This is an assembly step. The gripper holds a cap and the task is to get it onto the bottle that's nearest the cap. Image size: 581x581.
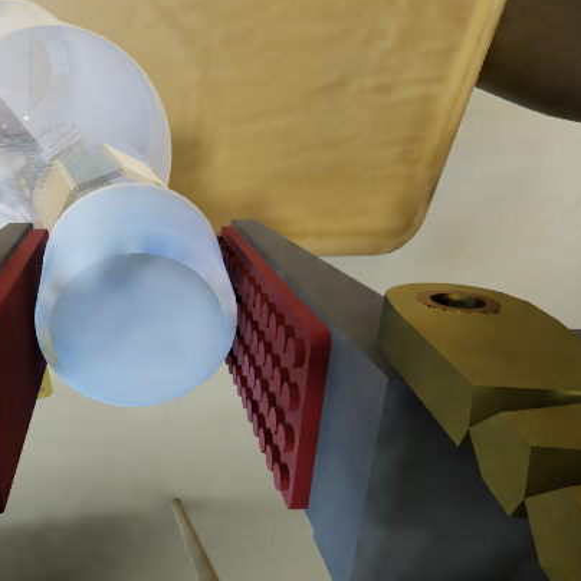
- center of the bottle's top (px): (117, 236)
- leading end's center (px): (132, 267)
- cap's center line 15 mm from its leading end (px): (135, 308)
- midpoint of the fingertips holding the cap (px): (132, 285)
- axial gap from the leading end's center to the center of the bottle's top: 10.2 mm
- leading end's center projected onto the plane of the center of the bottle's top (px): (118, 245)
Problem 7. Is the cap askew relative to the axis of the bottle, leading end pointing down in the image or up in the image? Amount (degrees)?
1° up
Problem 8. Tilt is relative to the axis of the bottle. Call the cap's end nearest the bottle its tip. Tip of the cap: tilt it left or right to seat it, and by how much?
Left by 13°
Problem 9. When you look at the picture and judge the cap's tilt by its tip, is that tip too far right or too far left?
The tip is too far right.
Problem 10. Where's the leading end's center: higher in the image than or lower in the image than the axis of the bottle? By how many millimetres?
1.8 mm lower
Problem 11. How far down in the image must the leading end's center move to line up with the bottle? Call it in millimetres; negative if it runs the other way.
-1.8
